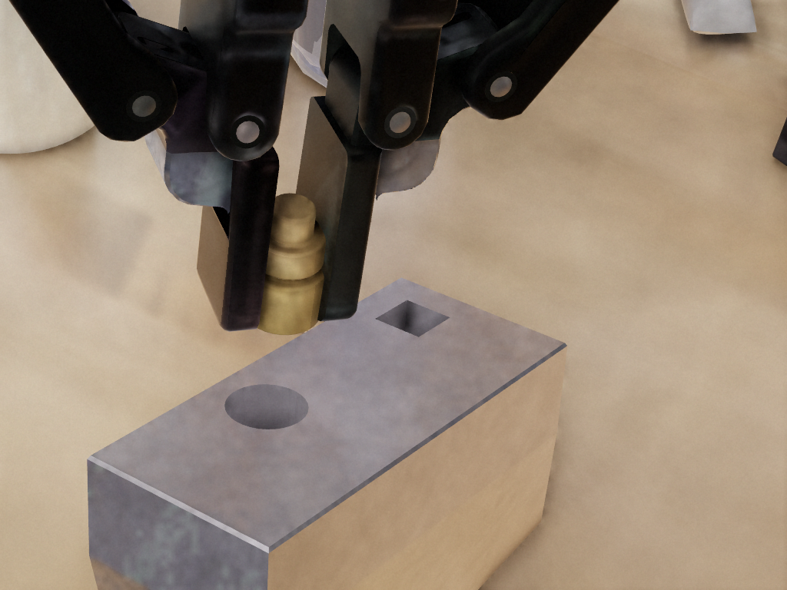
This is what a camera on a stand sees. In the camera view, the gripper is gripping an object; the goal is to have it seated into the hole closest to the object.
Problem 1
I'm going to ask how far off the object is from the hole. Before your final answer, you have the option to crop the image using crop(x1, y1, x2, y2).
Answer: crop(80, 160, 410, 490)
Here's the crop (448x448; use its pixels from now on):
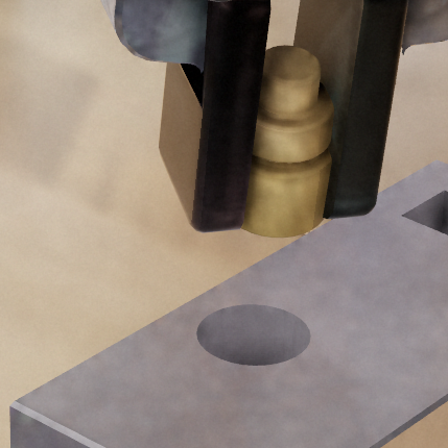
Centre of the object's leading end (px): (272, 202)
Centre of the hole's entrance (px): (253, 334)
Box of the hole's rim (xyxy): [196, 304, 310, 365]
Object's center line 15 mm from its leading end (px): (283, 117)
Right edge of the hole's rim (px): (311, 336)
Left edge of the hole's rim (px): (195, 332)
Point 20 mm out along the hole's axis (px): (257, 210)
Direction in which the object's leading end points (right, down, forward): [-0.14, 0.76, 0.63]
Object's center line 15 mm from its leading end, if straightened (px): (276, 105)
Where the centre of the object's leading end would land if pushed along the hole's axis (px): (268, 329)

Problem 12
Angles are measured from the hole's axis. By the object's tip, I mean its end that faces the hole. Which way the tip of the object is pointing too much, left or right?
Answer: It points too much to the left.

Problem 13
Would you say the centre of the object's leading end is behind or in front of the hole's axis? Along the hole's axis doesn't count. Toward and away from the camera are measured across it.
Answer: Behind

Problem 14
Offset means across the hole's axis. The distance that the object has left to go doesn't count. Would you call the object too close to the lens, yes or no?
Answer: No

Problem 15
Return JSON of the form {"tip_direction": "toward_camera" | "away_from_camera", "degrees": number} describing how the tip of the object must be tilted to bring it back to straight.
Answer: {"tip_direction": "toward_camera", "degrees": 11}

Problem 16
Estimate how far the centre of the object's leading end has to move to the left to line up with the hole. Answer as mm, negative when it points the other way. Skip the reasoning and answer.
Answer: 2.0
